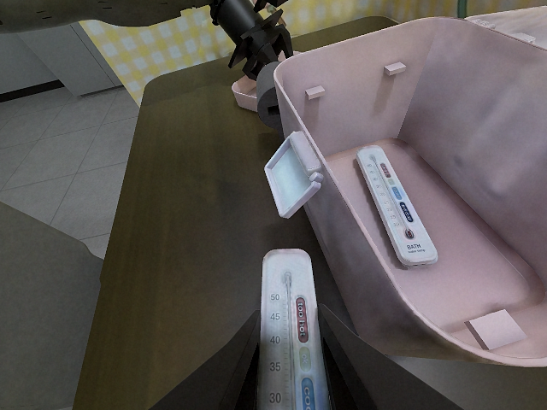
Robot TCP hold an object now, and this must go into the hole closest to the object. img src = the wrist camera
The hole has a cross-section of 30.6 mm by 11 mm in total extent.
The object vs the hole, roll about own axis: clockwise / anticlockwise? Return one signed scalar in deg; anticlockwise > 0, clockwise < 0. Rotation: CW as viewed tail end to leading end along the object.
-7
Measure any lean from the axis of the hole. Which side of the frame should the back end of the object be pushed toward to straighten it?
Right
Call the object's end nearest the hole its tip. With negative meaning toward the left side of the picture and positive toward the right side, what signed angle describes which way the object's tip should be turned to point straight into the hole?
-3°
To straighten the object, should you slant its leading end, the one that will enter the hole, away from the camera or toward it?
toward
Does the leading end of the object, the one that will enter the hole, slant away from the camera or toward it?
away
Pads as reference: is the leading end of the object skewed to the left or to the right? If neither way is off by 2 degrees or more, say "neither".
neither
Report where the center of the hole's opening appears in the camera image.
[281, 109]
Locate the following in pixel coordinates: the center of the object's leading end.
[286, 252]
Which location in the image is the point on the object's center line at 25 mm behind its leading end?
[288, 289]
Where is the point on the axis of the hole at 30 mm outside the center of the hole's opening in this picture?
[283, 126]
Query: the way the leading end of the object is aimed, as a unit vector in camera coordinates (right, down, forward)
[0.00, -0.70, 0.71]
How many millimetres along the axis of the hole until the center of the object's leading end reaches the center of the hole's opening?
163 mm
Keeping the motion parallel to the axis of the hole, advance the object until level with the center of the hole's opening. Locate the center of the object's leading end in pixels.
[270, 110]
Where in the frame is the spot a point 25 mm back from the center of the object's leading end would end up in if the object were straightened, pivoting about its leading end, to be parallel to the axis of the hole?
[290, 292]
